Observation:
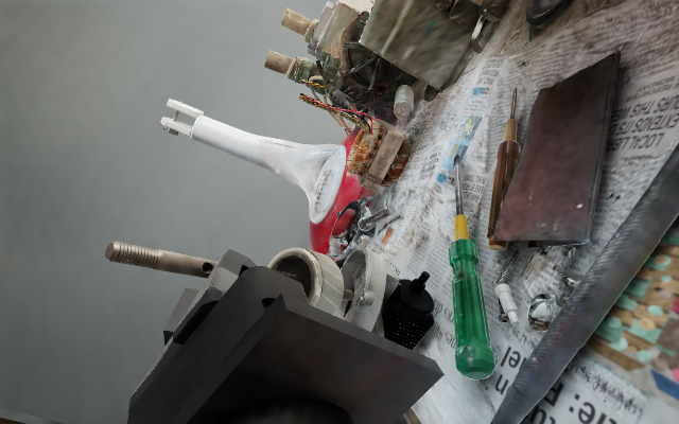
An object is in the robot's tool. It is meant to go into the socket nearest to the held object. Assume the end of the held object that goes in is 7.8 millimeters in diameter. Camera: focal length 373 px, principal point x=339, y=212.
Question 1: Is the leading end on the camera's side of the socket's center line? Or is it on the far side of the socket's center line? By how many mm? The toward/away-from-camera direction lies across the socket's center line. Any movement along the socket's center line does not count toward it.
Hard to tell from this view: probably between 3.0 mm to the camera's side and 7.0 mm to the far side. I'd look again from closer, or from another side.
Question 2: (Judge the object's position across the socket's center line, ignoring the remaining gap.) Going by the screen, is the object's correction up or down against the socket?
The correction is down on the screen.
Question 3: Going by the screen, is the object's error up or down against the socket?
The error is up on the screen.
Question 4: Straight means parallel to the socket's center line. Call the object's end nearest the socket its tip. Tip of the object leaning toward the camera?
No
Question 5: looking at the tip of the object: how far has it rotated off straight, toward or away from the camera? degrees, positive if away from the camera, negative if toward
+41°
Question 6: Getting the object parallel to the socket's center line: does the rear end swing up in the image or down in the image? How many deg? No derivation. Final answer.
Up, 5°
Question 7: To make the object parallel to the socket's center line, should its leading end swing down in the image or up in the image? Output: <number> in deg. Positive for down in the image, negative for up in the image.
5
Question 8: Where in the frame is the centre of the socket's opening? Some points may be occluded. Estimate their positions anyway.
x=358, y=301
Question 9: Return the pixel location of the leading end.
x=349, y=295
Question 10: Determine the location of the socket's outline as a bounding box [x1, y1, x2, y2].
[356, 296, 360, 307]
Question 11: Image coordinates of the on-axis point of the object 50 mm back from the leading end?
x=307, y=287
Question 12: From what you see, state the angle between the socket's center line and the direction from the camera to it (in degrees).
71°
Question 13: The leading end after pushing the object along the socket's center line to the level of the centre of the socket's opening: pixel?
x=359, y=299
